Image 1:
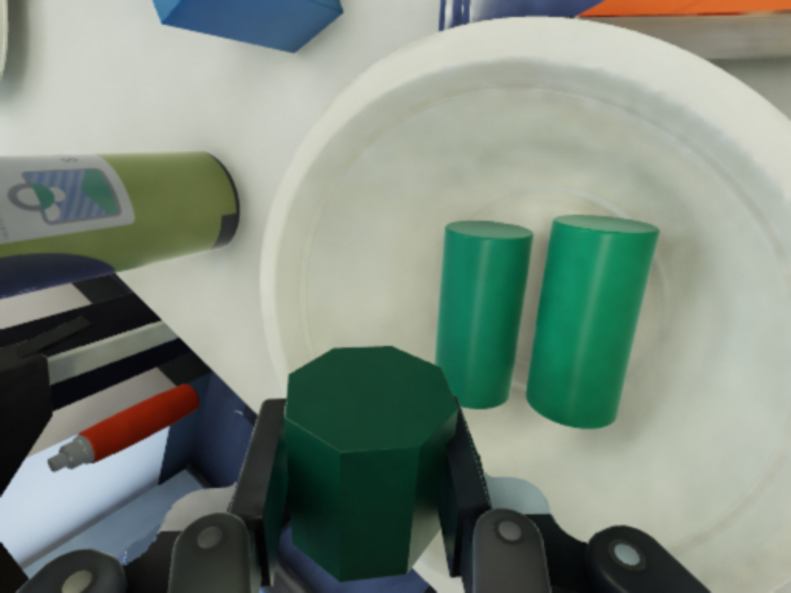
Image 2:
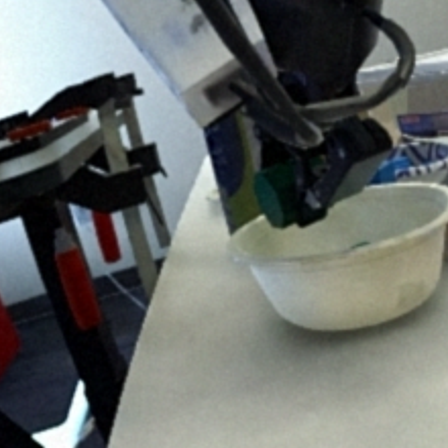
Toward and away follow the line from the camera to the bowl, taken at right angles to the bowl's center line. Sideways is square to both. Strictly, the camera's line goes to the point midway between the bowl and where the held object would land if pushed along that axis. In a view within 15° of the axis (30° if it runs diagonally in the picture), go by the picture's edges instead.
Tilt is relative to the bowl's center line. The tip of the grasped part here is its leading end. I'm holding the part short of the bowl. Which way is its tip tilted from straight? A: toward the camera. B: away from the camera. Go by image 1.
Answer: A

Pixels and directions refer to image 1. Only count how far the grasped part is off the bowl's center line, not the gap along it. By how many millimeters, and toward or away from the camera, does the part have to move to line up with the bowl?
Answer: 25 mm toward the camera.
